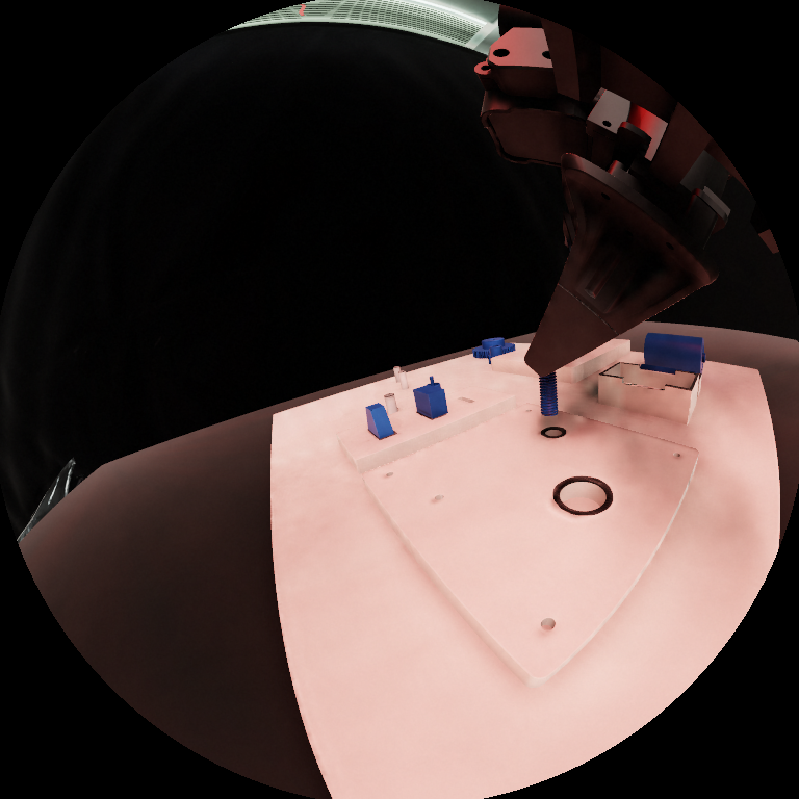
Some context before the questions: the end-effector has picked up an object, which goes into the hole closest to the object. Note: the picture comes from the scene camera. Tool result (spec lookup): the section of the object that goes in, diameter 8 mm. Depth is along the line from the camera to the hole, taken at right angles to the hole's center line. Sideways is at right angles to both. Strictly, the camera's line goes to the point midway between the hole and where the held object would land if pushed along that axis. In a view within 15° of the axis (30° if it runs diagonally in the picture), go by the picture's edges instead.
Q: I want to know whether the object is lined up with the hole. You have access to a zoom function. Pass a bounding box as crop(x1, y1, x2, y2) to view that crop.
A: crop(490, 350, 620, 480)
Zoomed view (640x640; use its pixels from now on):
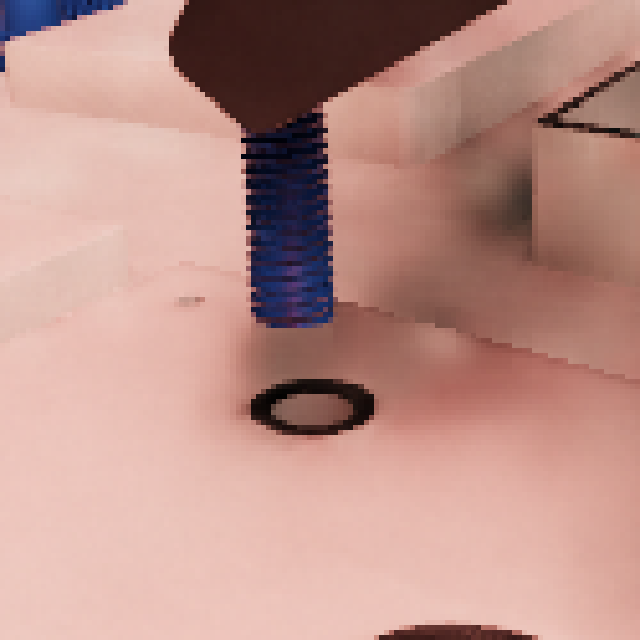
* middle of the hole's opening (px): (313, 406)
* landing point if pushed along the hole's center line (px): (292, 453)
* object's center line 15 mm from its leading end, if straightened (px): (285, 153)
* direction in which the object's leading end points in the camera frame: [0.16, 0.97, 0.19]
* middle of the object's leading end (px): (291, 315)

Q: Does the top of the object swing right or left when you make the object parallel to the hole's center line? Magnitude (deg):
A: right, 0.5°
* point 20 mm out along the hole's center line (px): (310, 214)
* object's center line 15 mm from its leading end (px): (283, 149)
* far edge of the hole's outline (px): (313, 387)

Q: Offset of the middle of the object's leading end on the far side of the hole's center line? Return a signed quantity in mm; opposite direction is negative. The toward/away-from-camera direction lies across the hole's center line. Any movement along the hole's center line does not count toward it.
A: -9.9
